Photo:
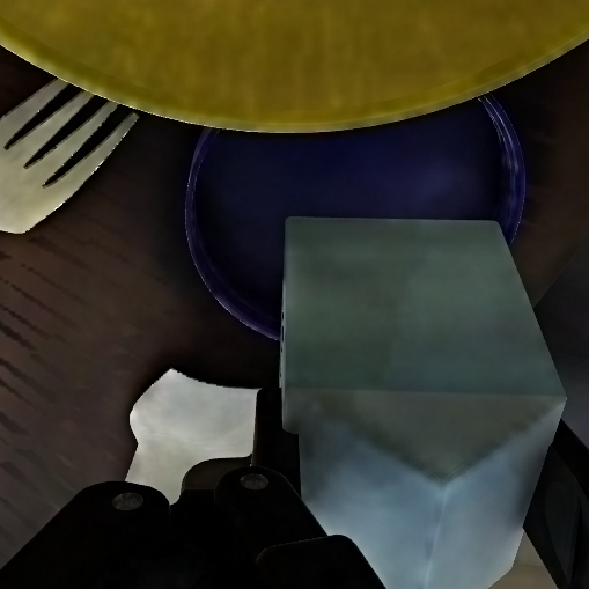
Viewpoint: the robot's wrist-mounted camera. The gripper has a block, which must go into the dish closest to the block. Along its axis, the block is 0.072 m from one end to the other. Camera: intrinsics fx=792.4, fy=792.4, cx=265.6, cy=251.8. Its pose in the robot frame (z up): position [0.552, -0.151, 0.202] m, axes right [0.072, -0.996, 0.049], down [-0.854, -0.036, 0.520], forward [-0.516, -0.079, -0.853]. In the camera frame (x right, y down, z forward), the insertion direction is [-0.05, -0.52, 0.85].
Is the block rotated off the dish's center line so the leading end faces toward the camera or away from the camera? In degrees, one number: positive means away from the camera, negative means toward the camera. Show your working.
If it were straight, the block would be seen about 37° from end-on
It's seen about 39° from end-on
Its tail end leans 39 - 37 = 2° away from the camera, so its leading end points toward the camera
Final answer: -2
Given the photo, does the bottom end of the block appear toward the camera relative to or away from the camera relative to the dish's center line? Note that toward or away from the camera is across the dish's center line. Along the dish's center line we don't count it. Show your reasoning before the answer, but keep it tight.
Leading end at (380, 303), dish at (355, 216)
Gap along the axis ≈ 29.0 mm
Pushed straight in, it lands at (362, 242)
Its miss has a component of 27.2 px away from the camera
Scale that way ≈ 3.16 px/mm
Offset = 27.2 / 3.16 = 8.6 mm
Final answer: away
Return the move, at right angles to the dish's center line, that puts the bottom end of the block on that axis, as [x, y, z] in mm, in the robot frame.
[8.1, 2.9, 0.0]
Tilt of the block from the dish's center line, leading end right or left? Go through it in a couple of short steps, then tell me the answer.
Leading end at (380, 303)
50 mm back along its center line: (399, 468)
If it were straight, that would be at (425, 455)
The difference has a component of 28.7 px left
At about 5.29 px/mm, that's 28.7 / 5.29 = 5.4 mm
Its tail end leans asin(5.4 / 50) = 6° that way, so its leading end points right
Final answer: right
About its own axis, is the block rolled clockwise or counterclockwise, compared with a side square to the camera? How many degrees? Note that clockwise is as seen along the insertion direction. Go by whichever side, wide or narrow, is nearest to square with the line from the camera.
clockwise, 11 deg
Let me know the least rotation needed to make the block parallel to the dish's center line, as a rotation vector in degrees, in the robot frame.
[5, 5, 0]
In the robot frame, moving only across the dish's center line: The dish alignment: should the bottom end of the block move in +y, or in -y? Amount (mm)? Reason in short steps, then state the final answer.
Move right ≈ 0.4 mm, along [0.37, -0.93, 0.00]
Move away from the camera ≈ -8.6 mm, along [-0.93, -0.37, 0.00]
y: 0.4 × -0.93 + -8.6 × -0.37 = 2.8 mm
Final answer: +y, 2.8 mm
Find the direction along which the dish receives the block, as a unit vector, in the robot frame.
[0.00, 0.00, -1.00]
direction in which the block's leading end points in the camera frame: [0.04, -0.58, 0.81]
